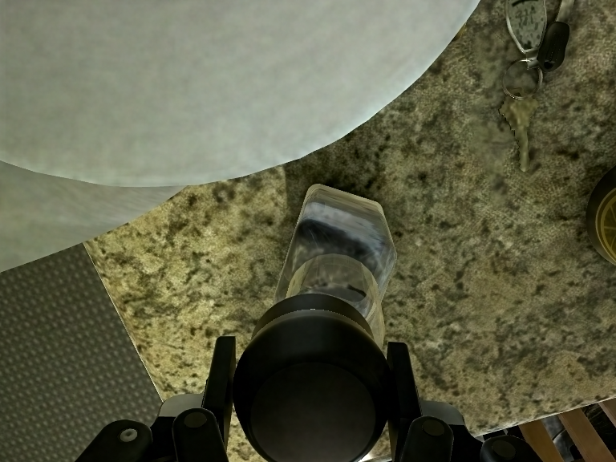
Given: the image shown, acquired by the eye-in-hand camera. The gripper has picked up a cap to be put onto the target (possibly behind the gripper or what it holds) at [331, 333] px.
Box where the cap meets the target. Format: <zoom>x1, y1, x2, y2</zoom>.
<zoom>180, 192, 450, 462</zoom>
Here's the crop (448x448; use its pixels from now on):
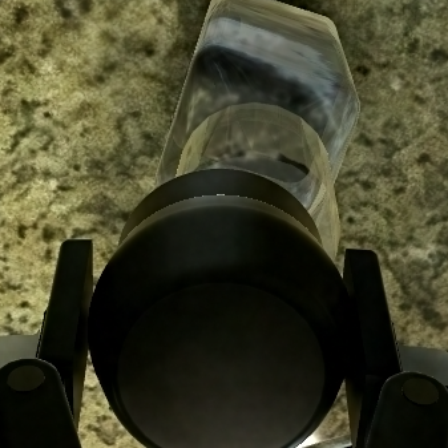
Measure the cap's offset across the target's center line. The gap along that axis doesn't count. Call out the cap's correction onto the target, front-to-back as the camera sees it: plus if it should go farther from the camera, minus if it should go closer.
+2 mm
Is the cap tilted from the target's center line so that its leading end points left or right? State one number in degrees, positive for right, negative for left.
-3.2
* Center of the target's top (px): (252, 235)
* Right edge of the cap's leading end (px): (323, 270)
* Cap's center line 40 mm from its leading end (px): (220, 368)
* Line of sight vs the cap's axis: 28.1°
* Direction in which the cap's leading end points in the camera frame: [0.00, -0.27, 0.96]
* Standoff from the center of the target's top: 20 mm
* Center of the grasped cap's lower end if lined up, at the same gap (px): (250, 274)
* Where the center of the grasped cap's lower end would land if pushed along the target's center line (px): (224, 226)
